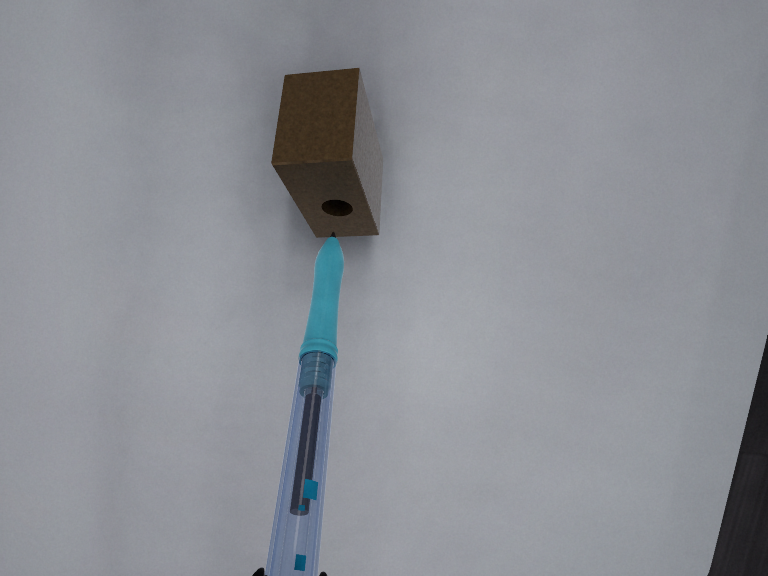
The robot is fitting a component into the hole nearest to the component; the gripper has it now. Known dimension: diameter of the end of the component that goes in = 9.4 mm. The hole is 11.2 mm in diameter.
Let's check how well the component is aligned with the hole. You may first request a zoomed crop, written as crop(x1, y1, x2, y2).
crop(250, 170, 420, 340)
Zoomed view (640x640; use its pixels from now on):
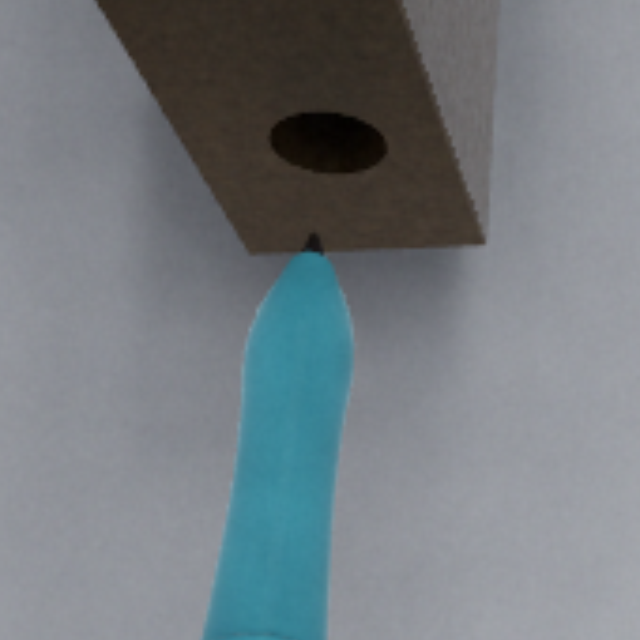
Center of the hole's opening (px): [328, 143]
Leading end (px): [315, 233]
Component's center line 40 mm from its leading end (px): [274, 562]
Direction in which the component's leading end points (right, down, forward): [0.01, -0.71, 0.70]
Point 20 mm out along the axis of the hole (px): [311, 333]
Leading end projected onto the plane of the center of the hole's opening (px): [324, 131]

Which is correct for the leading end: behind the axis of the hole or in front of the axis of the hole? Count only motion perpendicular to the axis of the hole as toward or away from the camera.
In front

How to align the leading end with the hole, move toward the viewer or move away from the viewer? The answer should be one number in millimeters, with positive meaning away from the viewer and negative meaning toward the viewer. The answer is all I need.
2.1

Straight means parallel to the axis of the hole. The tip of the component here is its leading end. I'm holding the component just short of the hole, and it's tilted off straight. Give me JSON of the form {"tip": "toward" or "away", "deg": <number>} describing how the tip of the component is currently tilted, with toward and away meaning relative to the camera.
{"tip": "away", "deg": 23}

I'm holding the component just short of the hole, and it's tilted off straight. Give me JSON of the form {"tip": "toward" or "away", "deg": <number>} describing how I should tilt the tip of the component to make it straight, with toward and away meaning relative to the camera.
{"tip": "toward", "deg": 23}

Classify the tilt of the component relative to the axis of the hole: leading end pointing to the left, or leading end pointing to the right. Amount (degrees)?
Right, 1 degree
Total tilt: 23 degrees
